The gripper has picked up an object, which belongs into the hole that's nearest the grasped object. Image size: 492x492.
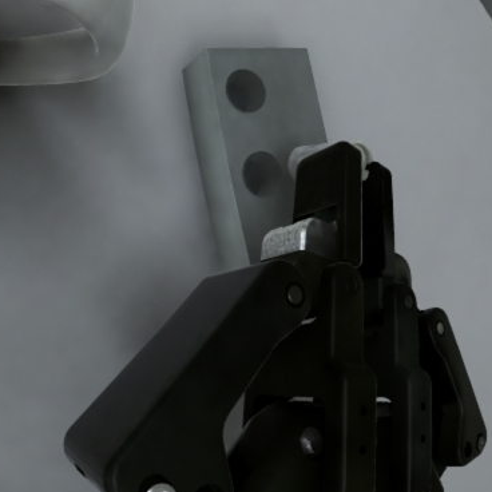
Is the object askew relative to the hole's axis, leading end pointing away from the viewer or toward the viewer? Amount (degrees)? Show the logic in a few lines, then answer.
Leading end at [303, 166]
10 mm back along its center line: [321, 164]
If it were straight, that would be at [320, 161]
The difference has a component of 1.0 px away from the viewer
At about 2.26 px/mm, that's 1.0 / 2.26 = 0.4 mm
Its back end leans asin(0.4 / 10) = 2° that way, so its leading end points toward the viewer
=> toward, 2°
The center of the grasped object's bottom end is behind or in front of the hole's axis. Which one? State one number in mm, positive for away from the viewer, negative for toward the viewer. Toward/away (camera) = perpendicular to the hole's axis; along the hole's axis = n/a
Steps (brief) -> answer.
Leading end at [303, 166], hole at [263, 174]
Gap along the axis ≈ 20.9 mm
Pushed straight in, it lands at [272, 173]
Its miss has a component of 9.5 px away from the viewer
Scale that way ≈ 2.13 px/mm
Offset = 9.5 / 2.13 = 4.5 mm
=> 4.5
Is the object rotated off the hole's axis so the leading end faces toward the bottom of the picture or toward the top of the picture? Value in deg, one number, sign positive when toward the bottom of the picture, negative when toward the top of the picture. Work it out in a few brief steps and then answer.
Leading end at [303, 166]
10 mm back along its center line: [321, 164]
If it were straight, that would be at [320, 161]
The difference has a component of 2.8 px toward the bottom of the picture
At about 2.91 px/mm, that's 2.8 / 2.91 = 1.0 mm
Its back end leans asin(1.0 / 10) = 6° that way, so its leading end points toward the top of the picture
=> -6
